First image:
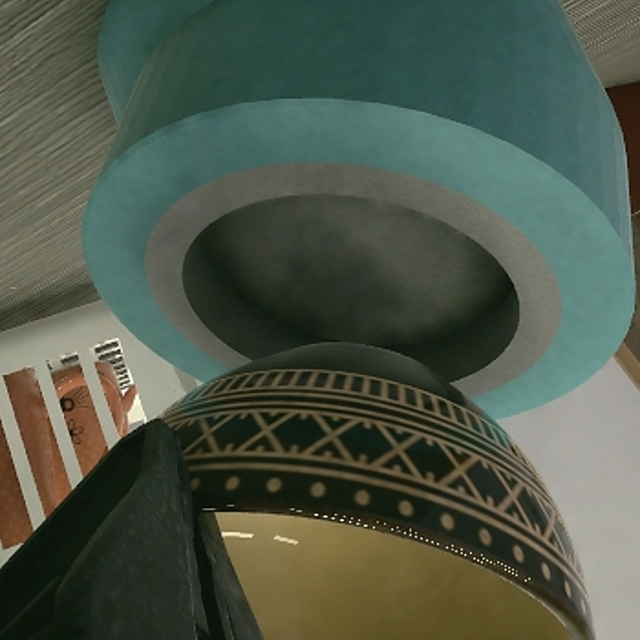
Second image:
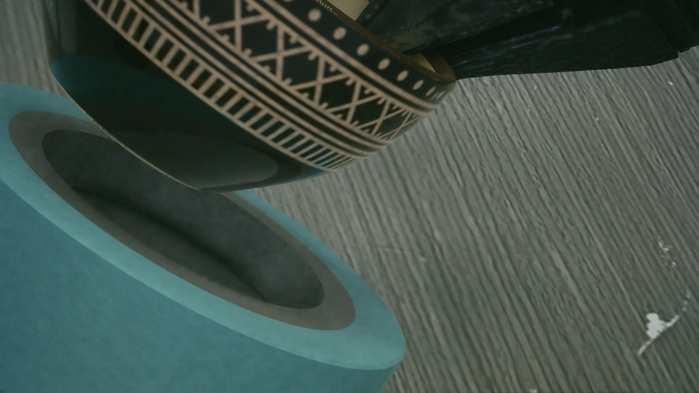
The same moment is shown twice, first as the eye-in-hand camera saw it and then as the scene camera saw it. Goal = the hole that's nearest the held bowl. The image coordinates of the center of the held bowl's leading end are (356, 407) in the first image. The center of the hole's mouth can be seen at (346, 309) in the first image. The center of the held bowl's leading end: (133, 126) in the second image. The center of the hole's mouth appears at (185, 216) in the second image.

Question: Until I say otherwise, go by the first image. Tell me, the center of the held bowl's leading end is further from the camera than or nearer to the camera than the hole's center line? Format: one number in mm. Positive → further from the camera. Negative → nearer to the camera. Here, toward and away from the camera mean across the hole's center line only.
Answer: 22.6

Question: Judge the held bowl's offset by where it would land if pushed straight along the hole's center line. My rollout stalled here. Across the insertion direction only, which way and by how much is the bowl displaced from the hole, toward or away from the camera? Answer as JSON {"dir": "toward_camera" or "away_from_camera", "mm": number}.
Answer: {"dir": "away_from_camera", "mm": 22.6}

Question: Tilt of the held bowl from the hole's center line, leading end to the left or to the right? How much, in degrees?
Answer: 1° right

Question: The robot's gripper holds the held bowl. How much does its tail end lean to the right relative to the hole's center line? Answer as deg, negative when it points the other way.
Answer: -1

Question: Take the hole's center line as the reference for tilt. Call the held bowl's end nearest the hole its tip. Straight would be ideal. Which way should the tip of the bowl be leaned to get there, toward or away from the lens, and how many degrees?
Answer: Toward the lens, 8°

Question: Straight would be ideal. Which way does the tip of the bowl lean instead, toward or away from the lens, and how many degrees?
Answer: Away from the lens, 8°
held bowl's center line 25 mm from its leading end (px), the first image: (342, 491)
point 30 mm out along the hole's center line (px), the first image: (328, 417)
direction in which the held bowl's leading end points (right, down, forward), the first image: [0.17, -0.74, 0.65]
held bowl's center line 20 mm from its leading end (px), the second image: (182, 65)
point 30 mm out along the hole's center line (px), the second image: (244, 118)
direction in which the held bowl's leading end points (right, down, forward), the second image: [-0.62, 0.76, 0.17]
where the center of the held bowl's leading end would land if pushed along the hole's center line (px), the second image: (105, 175)
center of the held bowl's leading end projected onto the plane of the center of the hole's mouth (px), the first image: (363, 358)

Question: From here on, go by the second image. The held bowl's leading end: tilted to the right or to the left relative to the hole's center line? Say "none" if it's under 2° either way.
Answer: left

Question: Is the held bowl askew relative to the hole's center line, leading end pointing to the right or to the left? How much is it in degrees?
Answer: 8° left
